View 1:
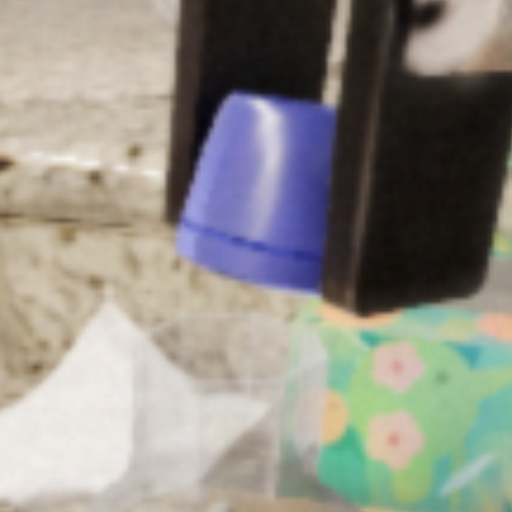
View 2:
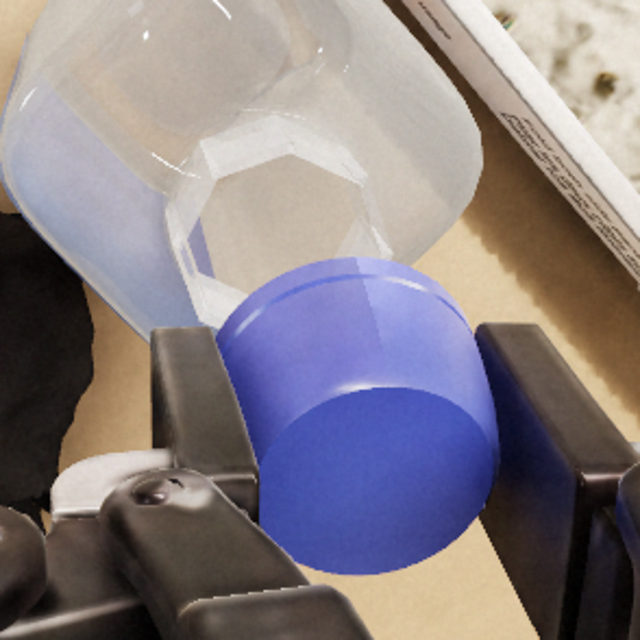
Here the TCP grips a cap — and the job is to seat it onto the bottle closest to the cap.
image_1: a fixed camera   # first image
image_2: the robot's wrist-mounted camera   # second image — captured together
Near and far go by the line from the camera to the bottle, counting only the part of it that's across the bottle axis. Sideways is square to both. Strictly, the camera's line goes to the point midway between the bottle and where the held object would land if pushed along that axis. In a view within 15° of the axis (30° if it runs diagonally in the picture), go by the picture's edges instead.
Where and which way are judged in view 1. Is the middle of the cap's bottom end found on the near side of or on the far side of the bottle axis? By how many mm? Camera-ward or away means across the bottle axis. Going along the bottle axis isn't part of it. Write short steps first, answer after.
View 1: leading end at (287, 274), bottle at (227, 346)
View 2: leading end at (337, 369), bottle at (282, 248)
Let g be the gap along the axis, d the offset away from view 1's camera, and s the offset to the right in view 1
s ≈ 7.2 mm
In view 1 it looks 9.8 mm out along the axis: 0.92 g + 0.39 d - 0.01 s = 9.8
In view 2 it looks 15.5 mm out along the axis: 0.29 g + 0.84 d + 0.46 s = 15.5
Solving: g = 5.4 mm, d = 12.7 mm
Final answer: Far side, 12.7 mm
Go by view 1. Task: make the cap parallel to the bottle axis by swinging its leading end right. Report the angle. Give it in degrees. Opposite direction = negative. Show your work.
Leading end at (287, 274)
20 mm back along its center line: (326, 120)
If it were straight, that would be at (299, 122)
The difference has a component of 27.8 px right
At about 8.03 px/mm, that's 27.8 / 8.03 = 3.5 mm
Its tail end leans asin(3.5 / 20) = 10° that way, so its leading end points left
Final answer: 10
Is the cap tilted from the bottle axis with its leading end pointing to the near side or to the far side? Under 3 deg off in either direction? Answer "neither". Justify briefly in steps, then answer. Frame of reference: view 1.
If it were straight, the cap would be seen about 71° from end-on
It's seen about 81° from end-on
Its tail end leans 81 - 71 = 10° to the far side, so its leading end points to the near side
Final answer: Near side
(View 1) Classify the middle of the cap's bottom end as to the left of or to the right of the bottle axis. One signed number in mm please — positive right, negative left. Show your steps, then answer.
Leading end at (287, 274), bottle at (227, 346)
Gap along the axis ≈ 5.4 mm
Pushed straight on, it lands at (284, 311)
Its miss has a component of 54.4 px right
Scale that way ≈ 7.55 px/mm
Offset = 54.4 / 7.55 = 7.2 mm
Final answer: 7.2
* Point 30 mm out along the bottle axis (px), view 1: (239, 108)
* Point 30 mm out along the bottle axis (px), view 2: (320, 329)
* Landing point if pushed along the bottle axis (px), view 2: (330, 354)
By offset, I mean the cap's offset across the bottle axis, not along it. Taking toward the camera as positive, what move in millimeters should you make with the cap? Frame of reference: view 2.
14.6 mm
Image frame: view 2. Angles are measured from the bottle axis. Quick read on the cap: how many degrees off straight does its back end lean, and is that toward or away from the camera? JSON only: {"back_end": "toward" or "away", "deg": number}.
{"back_end": "away", "deg": 13}
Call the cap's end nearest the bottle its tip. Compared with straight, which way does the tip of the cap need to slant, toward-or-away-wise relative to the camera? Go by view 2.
Away from the camera
